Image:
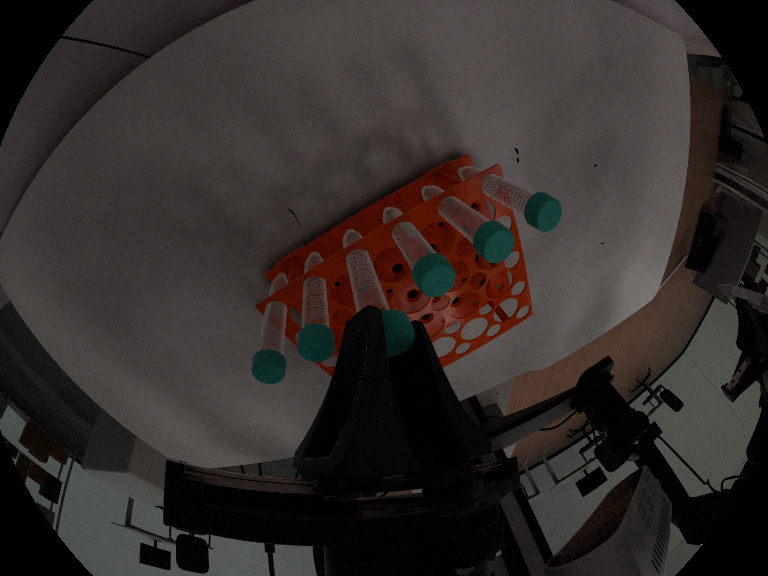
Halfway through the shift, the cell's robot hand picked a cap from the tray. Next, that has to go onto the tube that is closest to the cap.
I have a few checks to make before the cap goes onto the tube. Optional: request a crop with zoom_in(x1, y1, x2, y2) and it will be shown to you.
zoom_in(330, 250, 430, 350)
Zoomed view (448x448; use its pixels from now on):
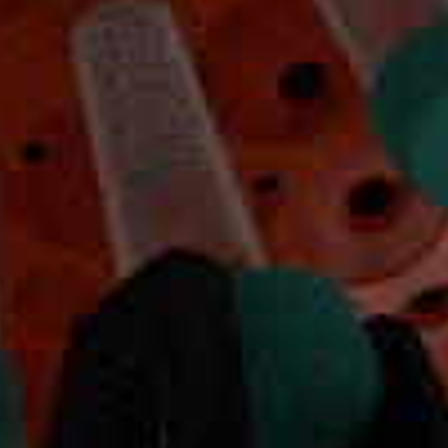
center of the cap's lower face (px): (259, 345)
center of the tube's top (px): (198, 292)
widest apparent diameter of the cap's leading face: 198 px
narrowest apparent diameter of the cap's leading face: 142 px
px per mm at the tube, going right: 8.8
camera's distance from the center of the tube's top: 14.4 cm
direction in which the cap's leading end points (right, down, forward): [-0.30, -0.52, 0.80]
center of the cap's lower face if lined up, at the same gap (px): (218, 359)
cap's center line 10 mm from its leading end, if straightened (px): (281, 409)
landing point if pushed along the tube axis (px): (237, 279)
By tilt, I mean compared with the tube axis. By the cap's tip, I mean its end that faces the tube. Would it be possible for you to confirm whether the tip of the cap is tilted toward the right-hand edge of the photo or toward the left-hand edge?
It is tilted toward the left-hand edge.
